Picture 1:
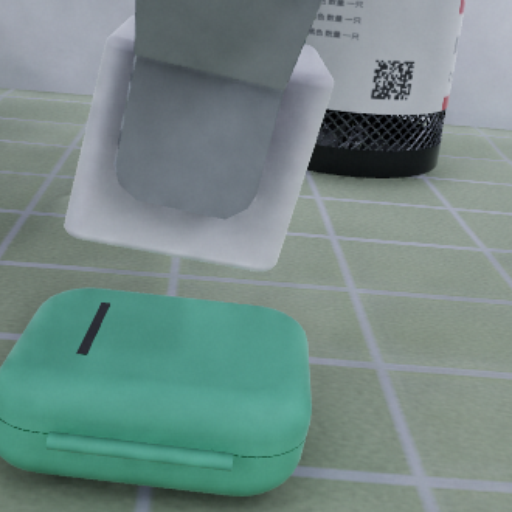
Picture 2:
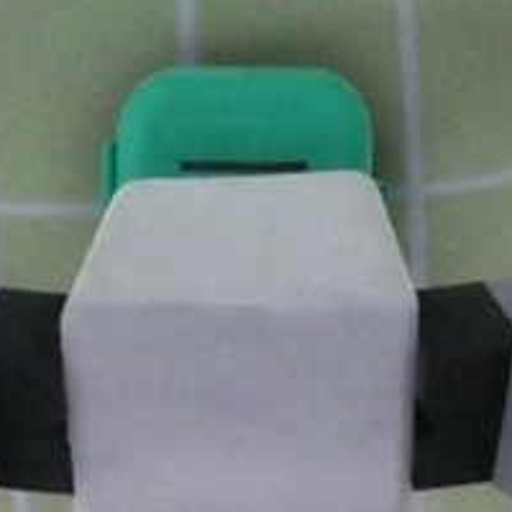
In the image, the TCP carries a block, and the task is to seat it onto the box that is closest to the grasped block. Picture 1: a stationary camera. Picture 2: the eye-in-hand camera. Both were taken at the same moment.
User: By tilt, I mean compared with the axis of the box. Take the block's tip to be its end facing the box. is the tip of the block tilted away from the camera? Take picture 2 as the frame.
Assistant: no
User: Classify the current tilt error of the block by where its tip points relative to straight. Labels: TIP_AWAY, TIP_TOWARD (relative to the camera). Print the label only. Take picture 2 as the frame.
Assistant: TIP_TOWARD
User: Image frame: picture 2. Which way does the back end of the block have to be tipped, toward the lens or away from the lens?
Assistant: Toward the lens
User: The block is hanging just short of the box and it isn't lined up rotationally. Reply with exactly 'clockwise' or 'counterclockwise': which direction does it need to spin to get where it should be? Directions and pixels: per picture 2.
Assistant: clockwise
